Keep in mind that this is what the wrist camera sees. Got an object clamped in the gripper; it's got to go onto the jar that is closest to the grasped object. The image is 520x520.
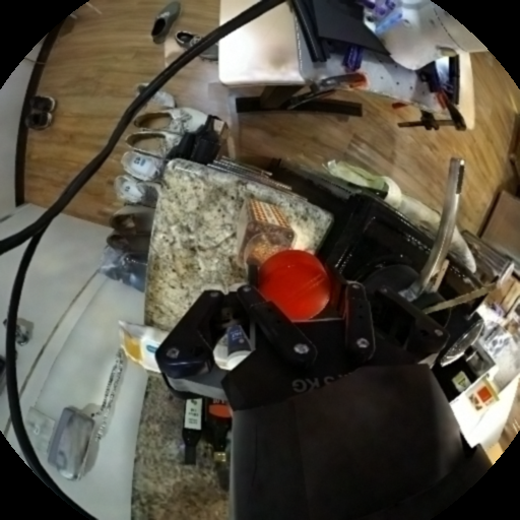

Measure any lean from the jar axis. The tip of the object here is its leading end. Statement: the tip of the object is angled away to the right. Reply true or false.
true

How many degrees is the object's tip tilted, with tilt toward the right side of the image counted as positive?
2.9°

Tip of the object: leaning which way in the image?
Right

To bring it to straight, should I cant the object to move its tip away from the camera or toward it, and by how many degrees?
Tip toward the camera, 4.4°

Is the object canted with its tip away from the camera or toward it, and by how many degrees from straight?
Tip away from the camera, 4.4°

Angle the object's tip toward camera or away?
toward

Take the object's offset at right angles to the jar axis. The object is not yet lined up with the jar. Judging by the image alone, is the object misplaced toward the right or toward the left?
Toward the right

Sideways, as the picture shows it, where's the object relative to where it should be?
Too far right

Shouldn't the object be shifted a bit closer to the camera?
No
